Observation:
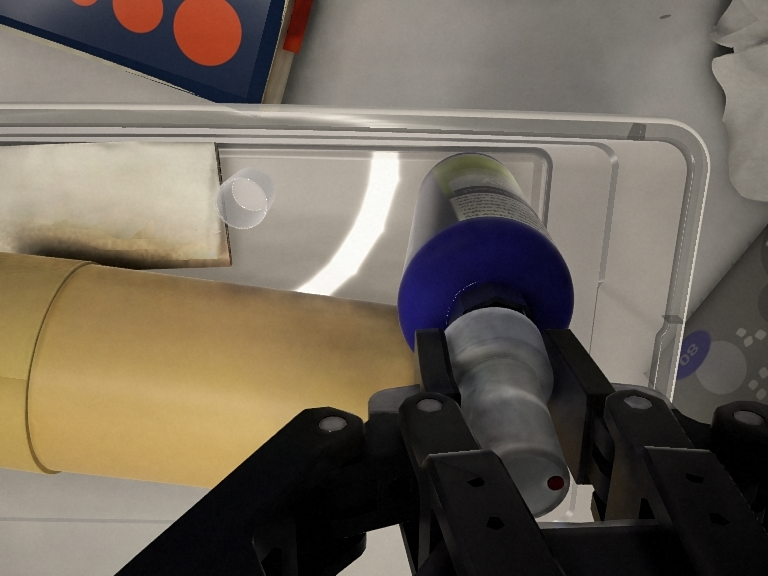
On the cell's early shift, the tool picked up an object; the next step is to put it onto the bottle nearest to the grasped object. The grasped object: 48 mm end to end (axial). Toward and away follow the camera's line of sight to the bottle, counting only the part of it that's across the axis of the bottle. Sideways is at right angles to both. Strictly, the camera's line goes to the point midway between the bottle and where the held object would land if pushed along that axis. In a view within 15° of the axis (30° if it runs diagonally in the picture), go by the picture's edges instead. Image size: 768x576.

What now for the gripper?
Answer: Swing the object's rear end 8 deg toward the camera, pivoting on its leading end. Move the object 3 mm right and 3 mm toward the camera. Then push it straight on.
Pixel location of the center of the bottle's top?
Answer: x=496, y=337
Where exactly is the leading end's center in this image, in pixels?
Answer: x=489, y=353
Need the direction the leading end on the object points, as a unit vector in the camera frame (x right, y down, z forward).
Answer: [-0.03, -0.45, 0.89]
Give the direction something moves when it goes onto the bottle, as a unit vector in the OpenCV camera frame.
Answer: [0.00, -0.33, 0.95]
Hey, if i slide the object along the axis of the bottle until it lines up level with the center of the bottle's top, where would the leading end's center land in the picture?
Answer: x=487, y=350
